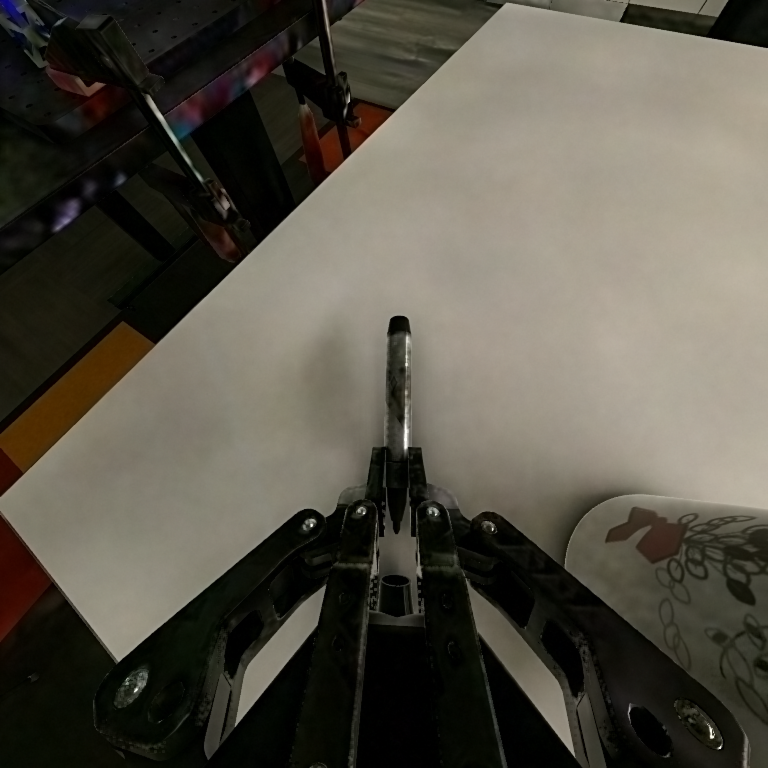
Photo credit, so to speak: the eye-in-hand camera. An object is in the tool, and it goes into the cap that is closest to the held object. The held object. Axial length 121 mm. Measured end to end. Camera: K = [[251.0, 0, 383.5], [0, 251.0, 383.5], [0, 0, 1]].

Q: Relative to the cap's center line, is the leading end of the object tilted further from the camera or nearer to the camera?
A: further
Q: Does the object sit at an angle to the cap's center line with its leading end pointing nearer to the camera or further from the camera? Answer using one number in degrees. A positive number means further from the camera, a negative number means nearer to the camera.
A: 8
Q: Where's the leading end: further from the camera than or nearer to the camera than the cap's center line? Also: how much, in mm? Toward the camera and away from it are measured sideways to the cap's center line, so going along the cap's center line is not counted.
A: 4.5 mm nearer
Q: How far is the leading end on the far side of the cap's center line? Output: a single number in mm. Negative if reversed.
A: -4.5
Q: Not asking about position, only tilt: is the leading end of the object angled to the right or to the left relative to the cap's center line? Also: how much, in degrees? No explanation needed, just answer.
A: 0°
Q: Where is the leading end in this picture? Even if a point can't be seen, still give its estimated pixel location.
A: x=396, y=534
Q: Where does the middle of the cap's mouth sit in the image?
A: x=395, y=580
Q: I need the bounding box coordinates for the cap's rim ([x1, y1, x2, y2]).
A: [382, 575, 409, 585]
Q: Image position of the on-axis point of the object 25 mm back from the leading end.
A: x=397, y=483
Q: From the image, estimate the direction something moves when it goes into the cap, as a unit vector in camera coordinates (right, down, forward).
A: [-0.04, 0.94, -0.34]
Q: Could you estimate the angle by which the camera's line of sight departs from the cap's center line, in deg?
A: 72
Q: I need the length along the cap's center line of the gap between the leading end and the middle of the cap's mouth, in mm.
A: 21.1
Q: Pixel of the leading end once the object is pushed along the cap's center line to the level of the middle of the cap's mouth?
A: x=395, y=583
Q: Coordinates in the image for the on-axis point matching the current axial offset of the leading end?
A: x=396, y=532
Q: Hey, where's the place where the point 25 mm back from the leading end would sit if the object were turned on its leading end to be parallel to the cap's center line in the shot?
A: x=397, y=482
